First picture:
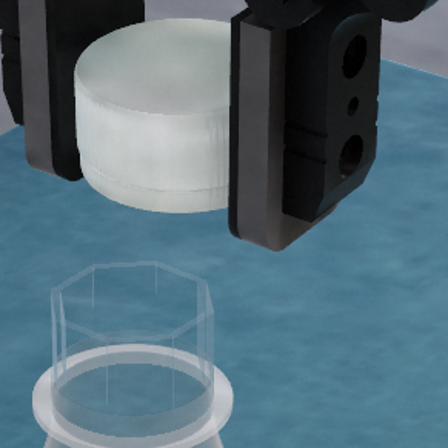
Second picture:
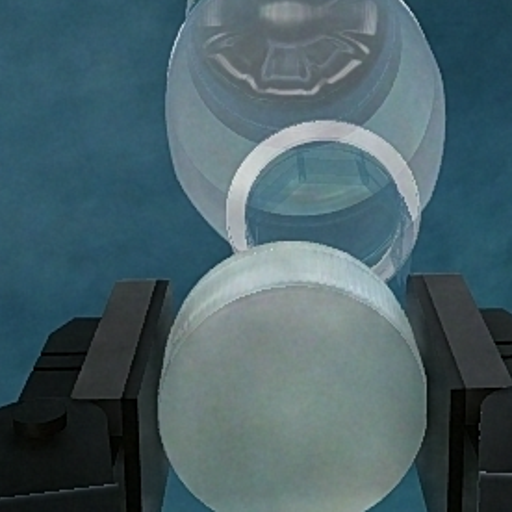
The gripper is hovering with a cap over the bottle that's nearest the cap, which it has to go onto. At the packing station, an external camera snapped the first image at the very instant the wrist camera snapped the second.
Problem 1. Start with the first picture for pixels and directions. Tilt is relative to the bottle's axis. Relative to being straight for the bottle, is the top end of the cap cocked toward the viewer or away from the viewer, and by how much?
Toward the viewer, 2°

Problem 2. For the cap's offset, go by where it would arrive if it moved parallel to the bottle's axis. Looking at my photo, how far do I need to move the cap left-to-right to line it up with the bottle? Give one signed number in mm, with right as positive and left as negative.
-7.8 mm

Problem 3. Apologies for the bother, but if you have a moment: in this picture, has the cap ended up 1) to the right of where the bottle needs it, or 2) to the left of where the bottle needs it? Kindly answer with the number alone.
1
